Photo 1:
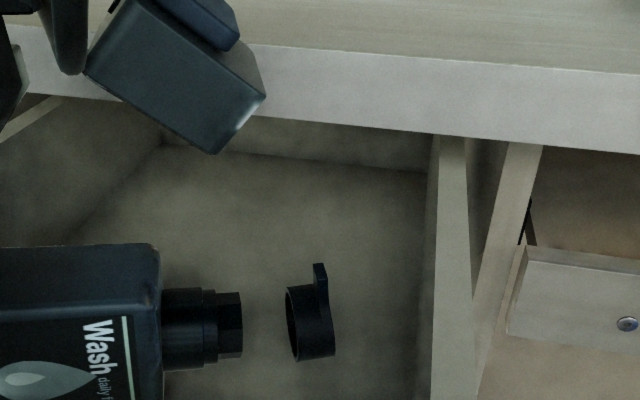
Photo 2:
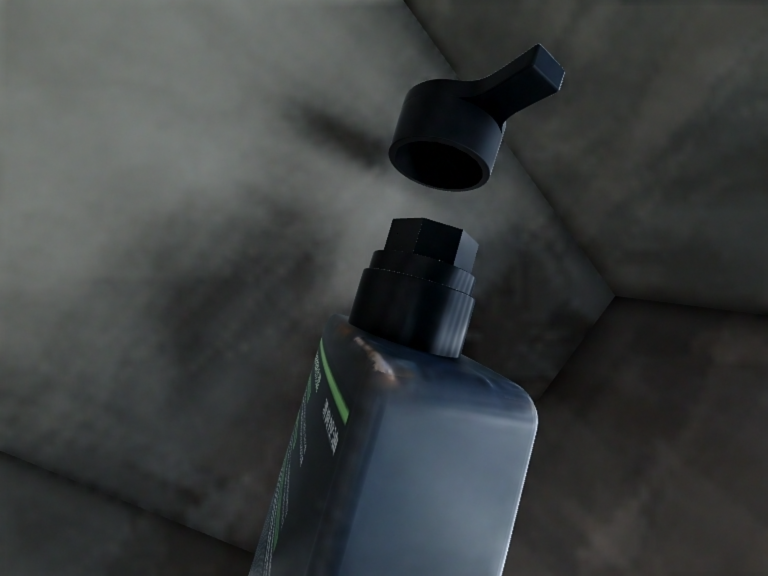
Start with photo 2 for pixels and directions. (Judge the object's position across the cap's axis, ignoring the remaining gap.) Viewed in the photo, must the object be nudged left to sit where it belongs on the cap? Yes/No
Yes
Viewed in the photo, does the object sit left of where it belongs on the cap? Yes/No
No
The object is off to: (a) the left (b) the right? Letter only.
b
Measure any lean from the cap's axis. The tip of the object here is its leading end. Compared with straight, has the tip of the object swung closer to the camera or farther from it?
farther
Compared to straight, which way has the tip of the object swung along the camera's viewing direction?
Away from the camera
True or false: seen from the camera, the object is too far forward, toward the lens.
True
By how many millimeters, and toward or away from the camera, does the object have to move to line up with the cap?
5.3 mm away from the camera.
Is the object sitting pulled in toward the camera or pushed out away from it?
Pulled in toward the camera, 5.3 mm.
